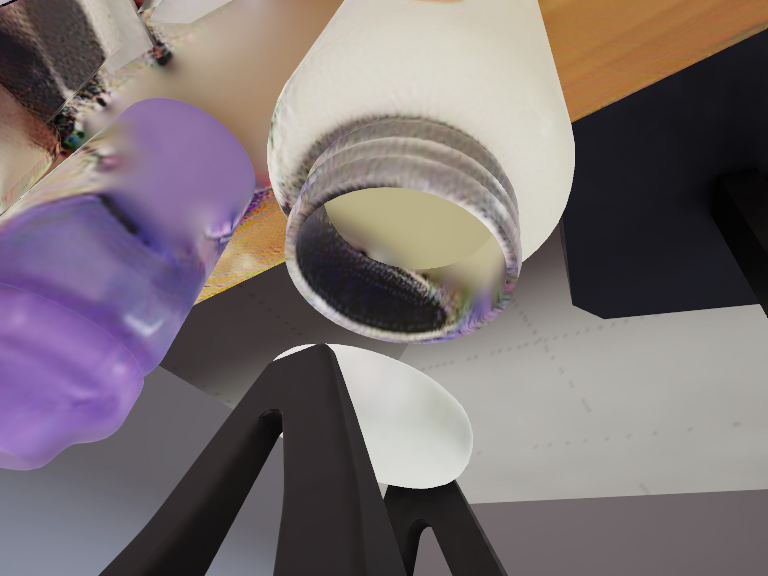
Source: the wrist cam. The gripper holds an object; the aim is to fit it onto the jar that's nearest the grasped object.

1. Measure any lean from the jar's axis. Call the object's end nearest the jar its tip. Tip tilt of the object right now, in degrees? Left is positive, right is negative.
-8°
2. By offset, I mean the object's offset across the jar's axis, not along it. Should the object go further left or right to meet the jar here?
right
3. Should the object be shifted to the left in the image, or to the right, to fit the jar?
It should be shifted to the right.
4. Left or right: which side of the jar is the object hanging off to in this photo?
left
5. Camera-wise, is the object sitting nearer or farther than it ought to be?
farther
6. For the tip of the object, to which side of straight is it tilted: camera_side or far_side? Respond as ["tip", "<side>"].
["tip", "camera_side"]
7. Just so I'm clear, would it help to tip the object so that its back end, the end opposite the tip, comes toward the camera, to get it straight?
Yes
